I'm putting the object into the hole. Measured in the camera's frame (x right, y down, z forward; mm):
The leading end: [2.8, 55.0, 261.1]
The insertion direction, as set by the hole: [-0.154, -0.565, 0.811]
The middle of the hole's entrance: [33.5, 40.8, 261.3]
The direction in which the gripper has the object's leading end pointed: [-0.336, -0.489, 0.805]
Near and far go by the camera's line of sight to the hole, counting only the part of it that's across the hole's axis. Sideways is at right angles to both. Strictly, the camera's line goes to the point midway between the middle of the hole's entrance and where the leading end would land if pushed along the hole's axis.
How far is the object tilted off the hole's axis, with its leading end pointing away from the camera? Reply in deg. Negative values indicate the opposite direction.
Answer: 1
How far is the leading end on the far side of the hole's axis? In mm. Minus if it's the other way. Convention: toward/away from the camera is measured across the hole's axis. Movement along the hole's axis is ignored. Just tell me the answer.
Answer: 3.6
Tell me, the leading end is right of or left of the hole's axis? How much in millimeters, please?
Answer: left, 33.5 mm
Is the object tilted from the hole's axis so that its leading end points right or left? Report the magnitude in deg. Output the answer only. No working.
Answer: left, 11°
